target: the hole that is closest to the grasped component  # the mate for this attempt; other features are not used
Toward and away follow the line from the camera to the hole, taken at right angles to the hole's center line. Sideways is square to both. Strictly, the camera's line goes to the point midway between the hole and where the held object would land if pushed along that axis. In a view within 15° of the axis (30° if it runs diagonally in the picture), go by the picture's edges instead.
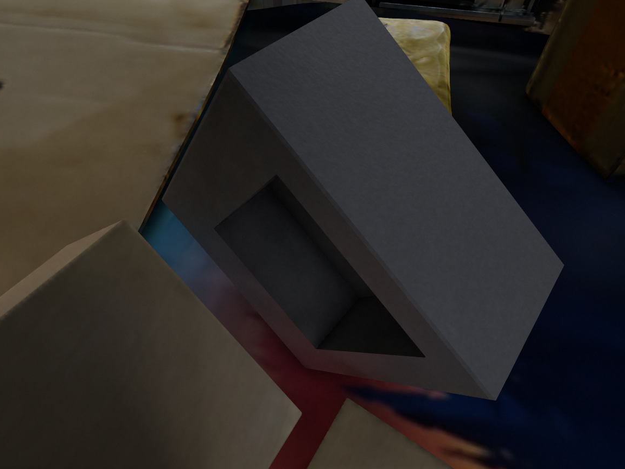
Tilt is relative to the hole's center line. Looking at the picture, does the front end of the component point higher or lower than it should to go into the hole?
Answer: higher
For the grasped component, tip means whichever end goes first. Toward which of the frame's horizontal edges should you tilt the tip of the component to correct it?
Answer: Toward the bottom edge
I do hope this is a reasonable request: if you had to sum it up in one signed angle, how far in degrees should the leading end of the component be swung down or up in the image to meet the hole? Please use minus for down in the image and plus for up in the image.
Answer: -5°
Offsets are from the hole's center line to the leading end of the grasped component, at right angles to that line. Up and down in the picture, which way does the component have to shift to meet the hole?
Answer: Down
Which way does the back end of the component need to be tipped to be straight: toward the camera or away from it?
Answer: The back end needs to be tipped away from the camera.
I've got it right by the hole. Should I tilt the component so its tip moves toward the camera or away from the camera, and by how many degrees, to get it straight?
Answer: Tip toward the camera, 4°
